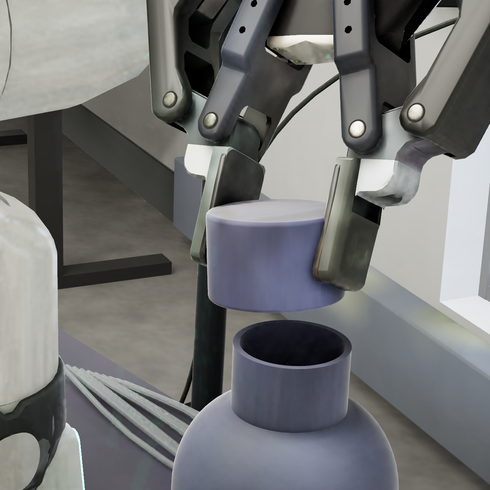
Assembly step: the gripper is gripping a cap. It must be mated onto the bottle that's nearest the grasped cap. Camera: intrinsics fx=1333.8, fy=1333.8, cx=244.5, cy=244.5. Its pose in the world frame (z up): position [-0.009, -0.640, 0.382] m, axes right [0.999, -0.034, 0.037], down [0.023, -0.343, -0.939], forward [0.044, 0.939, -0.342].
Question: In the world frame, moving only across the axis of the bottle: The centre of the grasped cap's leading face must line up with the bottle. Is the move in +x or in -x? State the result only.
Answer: +x
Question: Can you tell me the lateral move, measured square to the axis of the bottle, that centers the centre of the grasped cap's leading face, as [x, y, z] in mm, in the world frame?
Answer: [4.9, -9.1, 0.0]
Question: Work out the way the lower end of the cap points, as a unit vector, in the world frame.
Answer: [0.05, -0.15, -0.99]
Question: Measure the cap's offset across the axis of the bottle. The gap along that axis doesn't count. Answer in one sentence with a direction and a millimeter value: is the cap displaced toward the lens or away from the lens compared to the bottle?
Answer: It is displaced 8.6 mm away from the lens.
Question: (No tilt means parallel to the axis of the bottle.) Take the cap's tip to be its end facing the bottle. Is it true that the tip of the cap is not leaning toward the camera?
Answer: No
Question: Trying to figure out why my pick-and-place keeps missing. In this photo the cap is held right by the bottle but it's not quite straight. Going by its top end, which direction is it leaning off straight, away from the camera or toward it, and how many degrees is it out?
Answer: Away from the camera, 8°
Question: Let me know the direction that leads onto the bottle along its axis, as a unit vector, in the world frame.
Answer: [0.00, 0.00, -1.00]
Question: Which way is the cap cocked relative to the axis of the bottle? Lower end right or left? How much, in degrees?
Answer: Right, 4°
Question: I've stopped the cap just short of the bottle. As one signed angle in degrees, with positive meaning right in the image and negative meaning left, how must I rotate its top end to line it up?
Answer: 4°
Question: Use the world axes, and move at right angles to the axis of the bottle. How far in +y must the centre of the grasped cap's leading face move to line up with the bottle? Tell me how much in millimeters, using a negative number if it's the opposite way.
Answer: -9.1
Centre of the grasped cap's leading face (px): (276, 296)
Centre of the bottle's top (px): (292, 343)
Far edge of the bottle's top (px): (293, 319)
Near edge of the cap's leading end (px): (274, 314)
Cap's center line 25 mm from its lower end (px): (275, 217)
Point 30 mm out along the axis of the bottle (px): (297, 251)
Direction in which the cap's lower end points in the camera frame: [0.02, 0.98, 0.20]
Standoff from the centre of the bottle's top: 11.7 mm
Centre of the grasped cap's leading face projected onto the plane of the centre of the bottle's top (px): (274, 331)
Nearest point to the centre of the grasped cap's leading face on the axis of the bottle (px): (294, 308)
